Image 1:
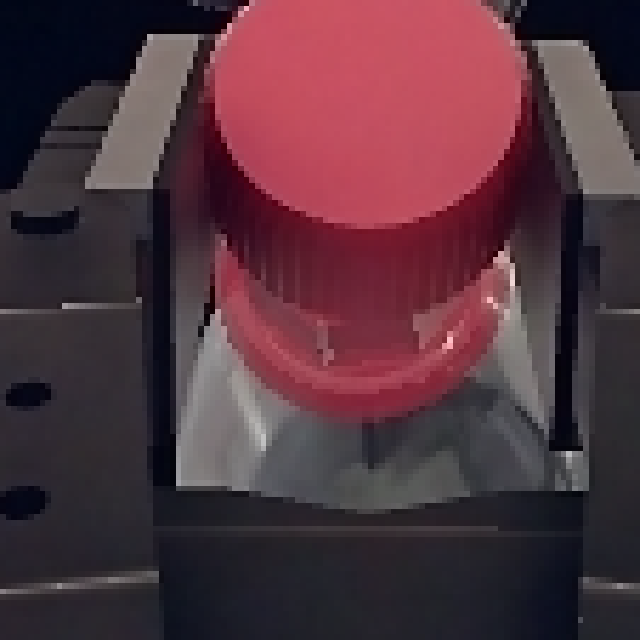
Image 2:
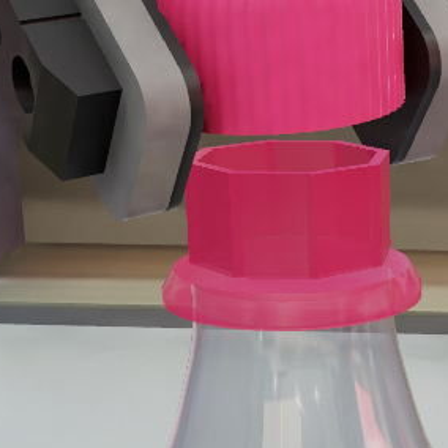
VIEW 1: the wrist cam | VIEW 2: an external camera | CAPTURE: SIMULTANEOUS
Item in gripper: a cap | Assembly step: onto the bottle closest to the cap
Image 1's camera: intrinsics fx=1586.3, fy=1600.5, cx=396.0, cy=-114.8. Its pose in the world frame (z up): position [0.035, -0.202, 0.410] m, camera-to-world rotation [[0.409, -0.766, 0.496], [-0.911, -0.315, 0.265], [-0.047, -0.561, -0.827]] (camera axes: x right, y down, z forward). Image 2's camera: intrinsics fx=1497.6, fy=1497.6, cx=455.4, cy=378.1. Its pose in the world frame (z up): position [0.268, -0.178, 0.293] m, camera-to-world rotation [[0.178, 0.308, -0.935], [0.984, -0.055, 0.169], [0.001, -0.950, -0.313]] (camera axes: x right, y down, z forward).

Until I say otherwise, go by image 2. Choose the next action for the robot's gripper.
Swing the cap's rear end 5 degrees to the far side, pivoting on its lower end. Move the cap 1.3 mm right and 1.5 mm to the far side. Then push it straight on.
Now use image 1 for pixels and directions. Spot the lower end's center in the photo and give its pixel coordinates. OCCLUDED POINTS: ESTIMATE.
(366, 170)
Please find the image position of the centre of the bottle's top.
(351, 205)
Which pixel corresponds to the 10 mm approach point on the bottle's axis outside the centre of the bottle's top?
(344, 163)
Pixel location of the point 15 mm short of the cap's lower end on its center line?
(367, 90)
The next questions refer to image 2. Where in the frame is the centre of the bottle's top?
(288, 156)
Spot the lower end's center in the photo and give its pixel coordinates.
(276, 103)
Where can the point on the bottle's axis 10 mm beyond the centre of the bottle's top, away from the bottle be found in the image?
(285, 72)
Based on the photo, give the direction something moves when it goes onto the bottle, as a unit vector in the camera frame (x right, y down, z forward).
[0.00, 0.95, 0.31]
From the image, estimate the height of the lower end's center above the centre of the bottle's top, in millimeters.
6.6 mm
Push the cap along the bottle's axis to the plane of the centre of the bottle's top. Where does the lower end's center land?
(278, 158)
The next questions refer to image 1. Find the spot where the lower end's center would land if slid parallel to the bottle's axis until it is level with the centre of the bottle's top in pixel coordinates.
(370, 198)
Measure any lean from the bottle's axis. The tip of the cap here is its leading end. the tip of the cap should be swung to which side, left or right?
right
